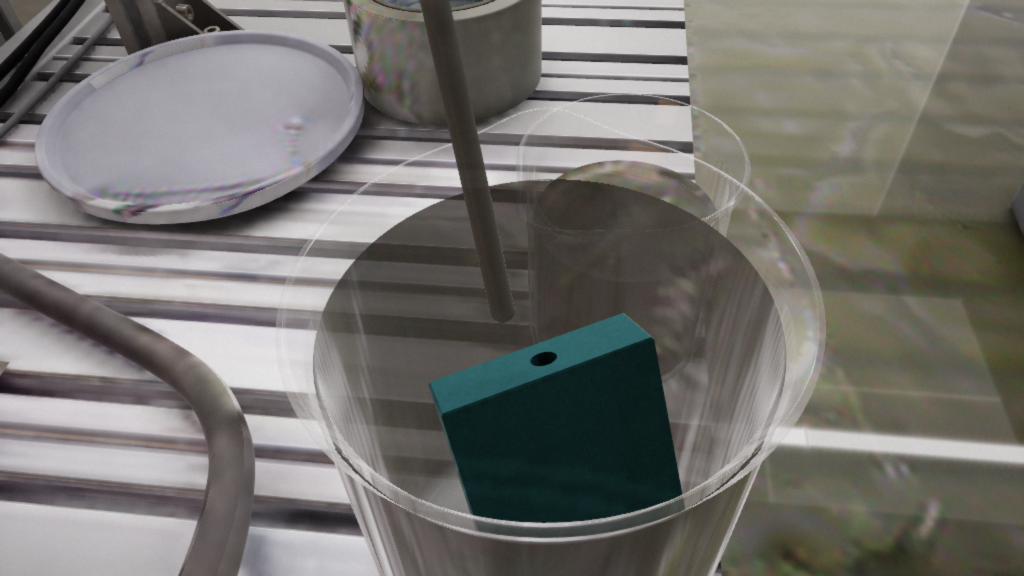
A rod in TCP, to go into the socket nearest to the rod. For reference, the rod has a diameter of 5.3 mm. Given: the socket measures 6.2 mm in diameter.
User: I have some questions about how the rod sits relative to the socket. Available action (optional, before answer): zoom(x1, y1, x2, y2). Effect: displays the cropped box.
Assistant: zoom(390, 170, 650, 430)
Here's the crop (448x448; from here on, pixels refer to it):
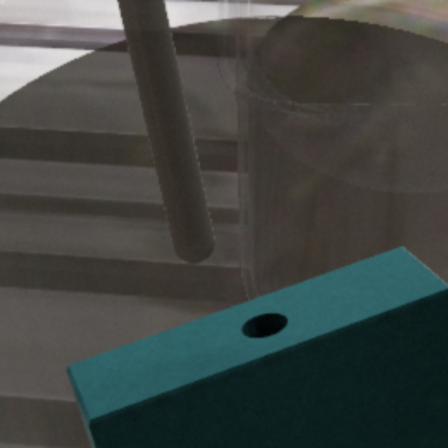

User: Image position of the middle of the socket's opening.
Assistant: [264, 325]

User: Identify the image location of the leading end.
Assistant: [198, 261]

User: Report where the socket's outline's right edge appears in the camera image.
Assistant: [287, 319]

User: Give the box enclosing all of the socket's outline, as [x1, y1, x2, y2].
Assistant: [241, 313, 287, 338]

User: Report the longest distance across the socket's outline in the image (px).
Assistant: 47 px

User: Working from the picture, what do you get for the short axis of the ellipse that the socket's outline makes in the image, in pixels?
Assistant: 23 px

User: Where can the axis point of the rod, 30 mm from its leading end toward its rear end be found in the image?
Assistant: [147, 32]

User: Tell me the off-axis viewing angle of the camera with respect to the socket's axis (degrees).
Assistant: 61 deg

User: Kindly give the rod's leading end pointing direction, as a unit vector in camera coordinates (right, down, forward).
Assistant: [0.19, 0.92, 0.35]

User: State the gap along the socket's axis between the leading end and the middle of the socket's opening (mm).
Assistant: 12.2 mm

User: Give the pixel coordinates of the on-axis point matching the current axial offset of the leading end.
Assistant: [243, 243]

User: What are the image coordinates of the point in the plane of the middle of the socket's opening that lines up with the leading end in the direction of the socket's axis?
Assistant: [220, 343]

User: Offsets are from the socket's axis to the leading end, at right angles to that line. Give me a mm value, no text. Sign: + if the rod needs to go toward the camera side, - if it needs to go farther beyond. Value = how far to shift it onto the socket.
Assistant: -1.8

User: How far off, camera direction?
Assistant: 1.8 mm too close to the camera.

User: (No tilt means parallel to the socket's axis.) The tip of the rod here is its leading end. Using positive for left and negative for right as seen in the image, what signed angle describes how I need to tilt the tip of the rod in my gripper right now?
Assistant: -2°
